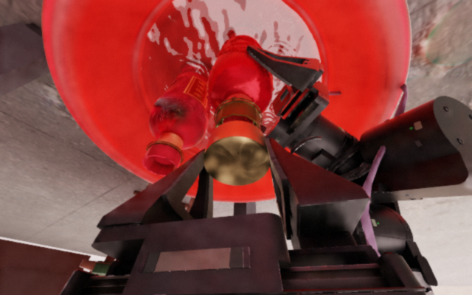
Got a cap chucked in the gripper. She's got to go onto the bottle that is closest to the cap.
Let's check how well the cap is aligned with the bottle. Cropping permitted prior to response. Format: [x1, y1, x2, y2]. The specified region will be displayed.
[180, 70, 290, 180]
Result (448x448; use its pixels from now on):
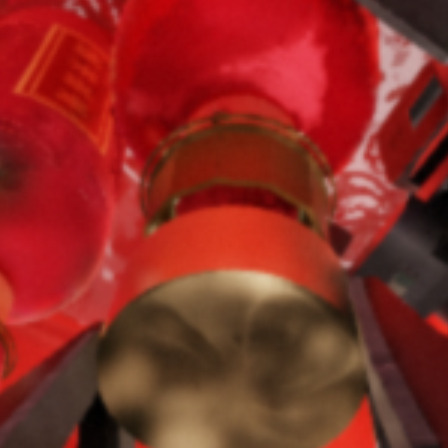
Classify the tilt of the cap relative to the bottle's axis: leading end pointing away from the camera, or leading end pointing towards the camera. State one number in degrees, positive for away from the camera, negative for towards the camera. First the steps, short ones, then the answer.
If it were straight, the cap would be seen about 46° from end-on
It's seen about 37° from end-on
Its tail end leans 46 - 37 = 9° towards the camera, so its leading end points away from the camera
=> +9
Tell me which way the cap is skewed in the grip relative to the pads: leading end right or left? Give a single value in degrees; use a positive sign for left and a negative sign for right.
0
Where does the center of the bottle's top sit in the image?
[234, 256]
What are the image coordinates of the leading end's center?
[234, 309]
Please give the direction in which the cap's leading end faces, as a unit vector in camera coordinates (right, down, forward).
[0.03, -0.61, 0.79]
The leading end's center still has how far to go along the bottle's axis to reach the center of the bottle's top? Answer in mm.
18.4 mm
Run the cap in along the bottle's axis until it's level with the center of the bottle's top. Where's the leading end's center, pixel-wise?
[237, 249]
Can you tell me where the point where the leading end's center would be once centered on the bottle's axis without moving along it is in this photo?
[231, 315]
